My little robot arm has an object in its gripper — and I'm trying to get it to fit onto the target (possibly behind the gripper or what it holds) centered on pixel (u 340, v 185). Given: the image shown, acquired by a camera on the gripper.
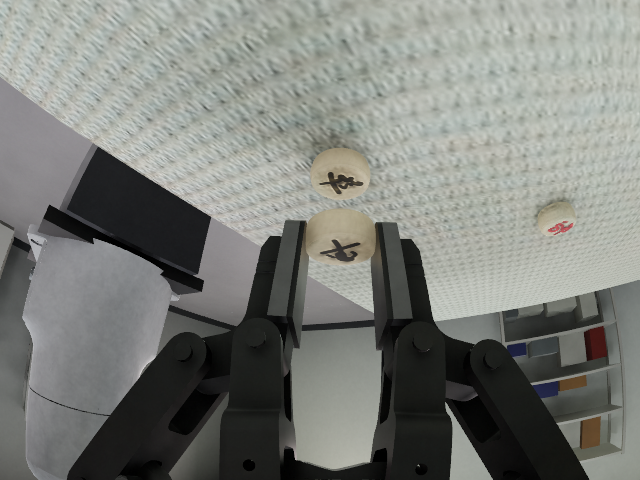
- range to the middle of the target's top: 12.5 cm
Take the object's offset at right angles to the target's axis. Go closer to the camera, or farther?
Farther.
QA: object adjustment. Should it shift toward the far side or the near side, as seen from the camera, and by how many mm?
Far side, 6.4 mm
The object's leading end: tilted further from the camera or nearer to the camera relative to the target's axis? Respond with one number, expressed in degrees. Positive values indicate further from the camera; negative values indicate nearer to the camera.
1
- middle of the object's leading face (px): x=340, y=225
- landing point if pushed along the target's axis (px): x=341, y=175
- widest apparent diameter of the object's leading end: 68 px
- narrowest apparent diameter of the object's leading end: 35 px
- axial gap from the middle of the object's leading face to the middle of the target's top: 2.27 cm
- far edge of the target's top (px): x=339, y=201
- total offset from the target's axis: 0.64 cm
